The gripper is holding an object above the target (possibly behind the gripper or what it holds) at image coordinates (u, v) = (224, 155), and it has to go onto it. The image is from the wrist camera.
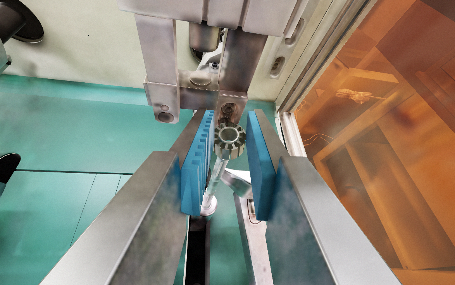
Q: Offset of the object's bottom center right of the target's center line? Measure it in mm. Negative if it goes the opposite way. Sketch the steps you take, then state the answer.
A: Bottom at (228, 146), target at (224, 155)
Gap along the axis ≈ 10.8 mm
Pushed straight on, it lands at (224, 155)
Its miss has a component of 0.6 px right
Scale that way ≈ 1.66 px/mm
Offset = 0.6 / 1.66 = 0.4 mm
Final answer: 0.4

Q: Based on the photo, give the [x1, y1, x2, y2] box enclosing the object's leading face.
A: [212, 133, 244, 160]

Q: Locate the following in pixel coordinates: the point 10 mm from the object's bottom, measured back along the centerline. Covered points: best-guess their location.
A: (228, 135)

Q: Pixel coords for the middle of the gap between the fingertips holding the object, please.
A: (229, 125)

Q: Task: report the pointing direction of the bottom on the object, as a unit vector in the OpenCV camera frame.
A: [0.00, 0.57, 0.82]

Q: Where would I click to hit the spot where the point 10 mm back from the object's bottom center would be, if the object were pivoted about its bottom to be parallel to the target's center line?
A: (232, 136)

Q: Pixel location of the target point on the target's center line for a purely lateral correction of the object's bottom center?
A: (227, 146)
